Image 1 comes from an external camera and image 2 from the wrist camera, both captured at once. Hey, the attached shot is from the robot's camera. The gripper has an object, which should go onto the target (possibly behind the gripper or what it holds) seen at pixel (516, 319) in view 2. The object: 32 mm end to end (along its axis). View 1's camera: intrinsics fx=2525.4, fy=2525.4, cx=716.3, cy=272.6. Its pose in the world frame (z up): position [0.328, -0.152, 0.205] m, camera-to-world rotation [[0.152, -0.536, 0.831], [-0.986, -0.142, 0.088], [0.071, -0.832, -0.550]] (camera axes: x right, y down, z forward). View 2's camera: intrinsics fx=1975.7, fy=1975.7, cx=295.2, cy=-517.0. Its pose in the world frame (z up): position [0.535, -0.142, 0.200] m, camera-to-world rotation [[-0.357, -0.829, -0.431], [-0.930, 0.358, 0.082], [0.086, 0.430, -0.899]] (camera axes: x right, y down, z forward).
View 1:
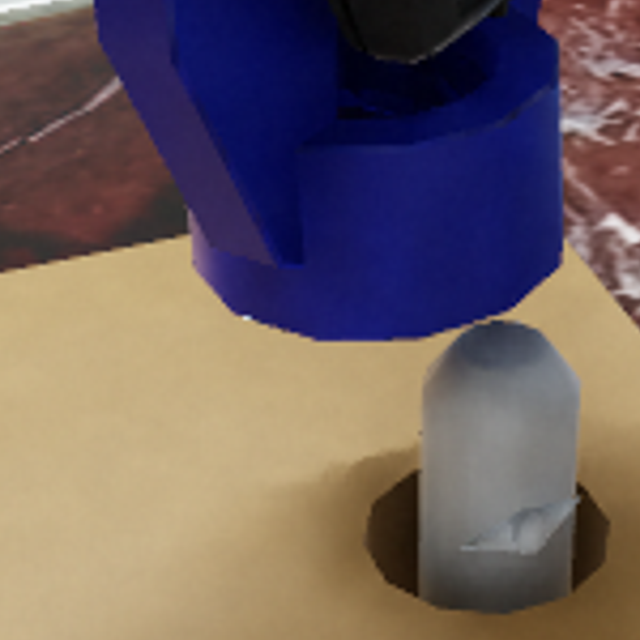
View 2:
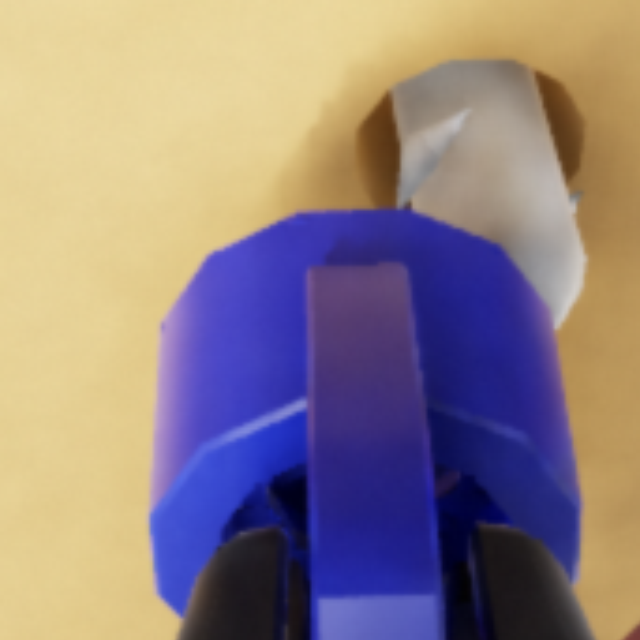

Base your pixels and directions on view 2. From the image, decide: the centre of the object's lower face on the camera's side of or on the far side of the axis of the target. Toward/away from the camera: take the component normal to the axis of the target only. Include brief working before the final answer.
View 2: leading end at (356, 346), target at (516, 319)
View 1: leading end at (383, 249), target at (502, 343)
Let g be the gap along the axis, d the offset away from view 2's camera, and s the offset to the right in view 2
s ≈ -9.0 mm
In view 2 it looks -0.4 mm out along the axis: 0.76 g + 0.65 d + 0.03 s = -0.4
In view 1 it looks 5.3 mm out along the axis: 0.82 g - 0.53 d - 0.23 s = 5.3
Solving: g = 2.2 mm, d = -2.7 mm
Final answer: camera's side
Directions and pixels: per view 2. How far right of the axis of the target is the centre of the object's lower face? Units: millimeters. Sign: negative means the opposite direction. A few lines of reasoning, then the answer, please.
Leading end at (356, 346), target at (516, 319)
Gap along the axis ≈ 2.1 mm
Pushed straight on, it lands at (352, 315)
Its miss has a component of 160.8 px left
Scale that way ≈ 17.93 px/mm
Offset = 160.8 / 17.93 = 9.0 mm
Final answer: -9.0
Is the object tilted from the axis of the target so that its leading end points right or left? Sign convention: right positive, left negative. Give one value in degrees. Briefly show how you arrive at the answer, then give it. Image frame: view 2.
Leading end at (356, 346)
10 mm back along its center line: (364, 511)
If it were straight, that would be at (379, 511)
The difference has a component of 14.5 px left
At about 20.04 px/mm, that's 14.5 / 20.04 = 0.7 mm
Its tail end leans asin(0.7 / 10) = 4° that way, so its leading end points right
Final answer: 4
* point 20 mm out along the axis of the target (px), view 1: (512, 33)
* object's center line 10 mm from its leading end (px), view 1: (372, 96)
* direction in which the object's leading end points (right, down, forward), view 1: [-0.01, 0.86, 0.52]
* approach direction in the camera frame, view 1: [-0.07, 0.83, 0.55]
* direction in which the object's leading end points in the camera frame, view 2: [-0.01, -0.43, 0.90]
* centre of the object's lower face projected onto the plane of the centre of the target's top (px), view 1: (383, 280)
